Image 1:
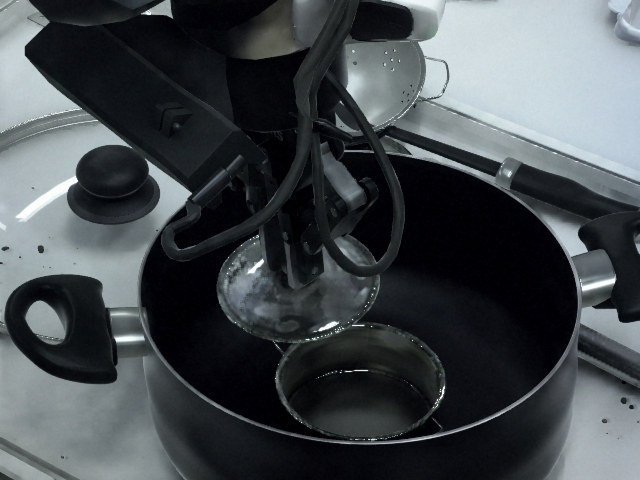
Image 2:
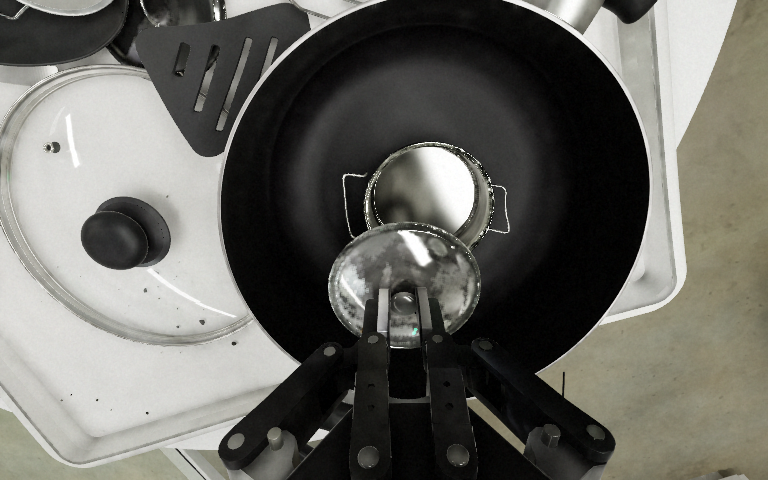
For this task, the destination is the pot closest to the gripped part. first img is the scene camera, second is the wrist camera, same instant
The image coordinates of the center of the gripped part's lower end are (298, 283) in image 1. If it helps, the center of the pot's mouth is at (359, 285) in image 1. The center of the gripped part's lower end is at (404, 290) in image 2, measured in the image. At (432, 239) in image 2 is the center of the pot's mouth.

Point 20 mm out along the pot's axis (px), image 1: (360, 257)
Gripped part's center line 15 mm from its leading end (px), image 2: (405, 305)
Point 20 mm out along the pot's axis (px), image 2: (436, 253)
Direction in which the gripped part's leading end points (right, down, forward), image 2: [0.00, -0.45, 0.89]
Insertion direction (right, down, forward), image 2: [0.01, -0.35, 0.94]
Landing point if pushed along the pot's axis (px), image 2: (403, 286)
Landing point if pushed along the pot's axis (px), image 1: (298, 290)

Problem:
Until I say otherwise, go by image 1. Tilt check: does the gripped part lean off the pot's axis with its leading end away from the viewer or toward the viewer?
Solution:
Away

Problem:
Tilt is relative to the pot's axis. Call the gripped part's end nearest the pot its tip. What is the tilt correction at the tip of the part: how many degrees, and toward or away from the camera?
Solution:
4° toward the camera

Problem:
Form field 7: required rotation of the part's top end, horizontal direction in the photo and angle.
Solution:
Right, 4°

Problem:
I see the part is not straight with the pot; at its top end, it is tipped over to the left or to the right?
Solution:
It is tipped to the left.

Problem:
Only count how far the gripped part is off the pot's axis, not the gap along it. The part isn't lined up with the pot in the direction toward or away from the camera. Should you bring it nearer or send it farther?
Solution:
Farther
